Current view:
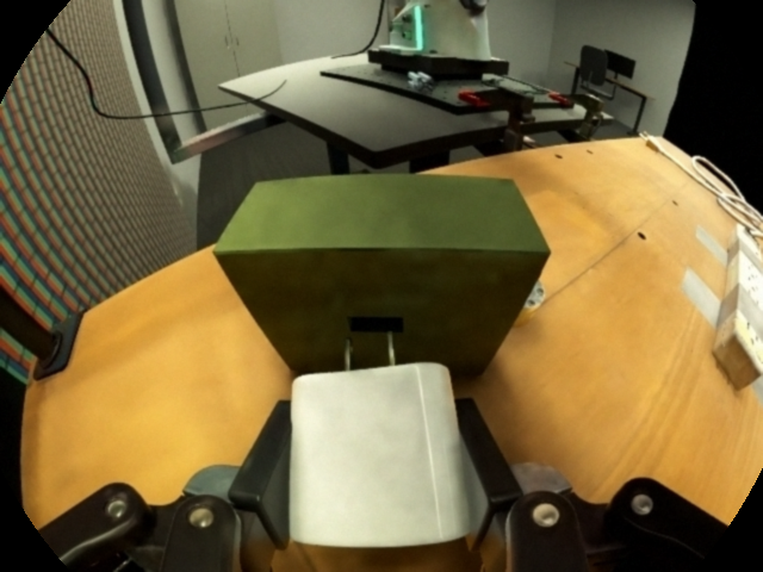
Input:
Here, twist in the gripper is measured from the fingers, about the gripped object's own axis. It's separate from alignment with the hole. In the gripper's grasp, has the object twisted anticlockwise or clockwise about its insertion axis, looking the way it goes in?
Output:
Anticlockwise
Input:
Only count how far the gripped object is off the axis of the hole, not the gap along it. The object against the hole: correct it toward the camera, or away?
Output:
toward the camera
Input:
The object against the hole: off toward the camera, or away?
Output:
away
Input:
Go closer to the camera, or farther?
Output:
Closer.
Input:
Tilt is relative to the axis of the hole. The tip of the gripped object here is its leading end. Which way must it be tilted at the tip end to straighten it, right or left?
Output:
right
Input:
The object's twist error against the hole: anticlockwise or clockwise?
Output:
The twist error is anticlockwise.
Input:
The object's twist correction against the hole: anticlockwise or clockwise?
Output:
The twist correction is clockwise.
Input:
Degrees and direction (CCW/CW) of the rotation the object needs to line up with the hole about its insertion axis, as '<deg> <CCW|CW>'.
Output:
6 CW
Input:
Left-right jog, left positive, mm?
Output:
-1.5 mm
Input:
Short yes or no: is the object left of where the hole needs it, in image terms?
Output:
Yes
